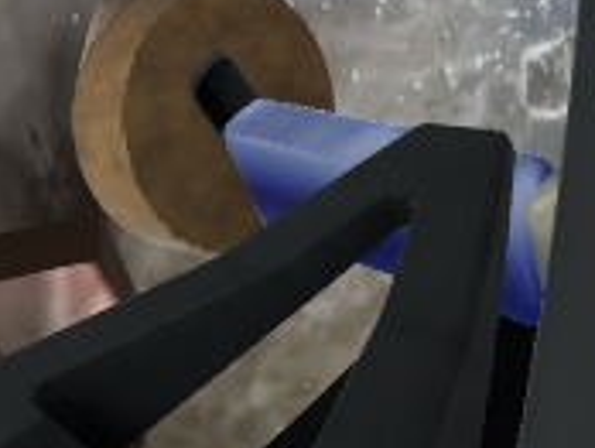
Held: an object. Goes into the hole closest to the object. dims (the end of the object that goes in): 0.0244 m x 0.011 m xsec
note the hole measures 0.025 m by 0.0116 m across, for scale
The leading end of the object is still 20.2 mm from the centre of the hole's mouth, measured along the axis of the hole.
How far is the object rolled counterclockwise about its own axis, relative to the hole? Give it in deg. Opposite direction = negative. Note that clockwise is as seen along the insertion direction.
-8
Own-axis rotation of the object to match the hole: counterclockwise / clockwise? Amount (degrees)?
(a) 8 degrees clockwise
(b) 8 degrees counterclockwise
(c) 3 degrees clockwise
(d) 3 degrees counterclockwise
b
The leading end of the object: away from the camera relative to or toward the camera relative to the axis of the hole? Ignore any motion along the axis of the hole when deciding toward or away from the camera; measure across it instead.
toward
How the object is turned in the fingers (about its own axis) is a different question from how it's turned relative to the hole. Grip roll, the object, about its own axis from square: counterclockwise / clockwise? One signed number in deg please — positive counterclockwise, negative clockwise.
-10
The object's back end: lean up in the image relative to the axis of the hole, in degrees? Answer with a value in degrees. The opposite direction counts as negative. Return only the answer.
-9
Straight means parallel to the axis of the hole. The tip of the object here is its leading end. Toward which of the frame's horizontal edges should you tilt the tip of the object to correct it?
Toward the bottom edge
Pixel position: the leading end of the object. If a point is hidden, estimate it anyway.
(259, 164)
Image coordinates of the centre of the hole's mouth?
(239, 117)
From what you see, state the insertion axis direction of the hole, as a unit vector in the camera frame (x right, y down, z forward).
[-0.71, -0.07, 0.70]
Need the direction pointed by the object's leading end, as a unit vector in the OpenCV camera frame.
[-0.68, -0.22, 0.69]
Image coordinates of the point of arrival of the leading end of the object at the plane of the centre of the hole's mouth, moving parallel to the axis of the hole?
(191, 161)
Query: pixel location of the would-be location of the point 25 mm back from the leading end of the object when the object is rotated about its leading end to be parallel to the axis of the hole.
(364, 170)
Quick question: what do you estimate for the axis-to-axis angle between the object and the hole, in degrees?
9 degrees
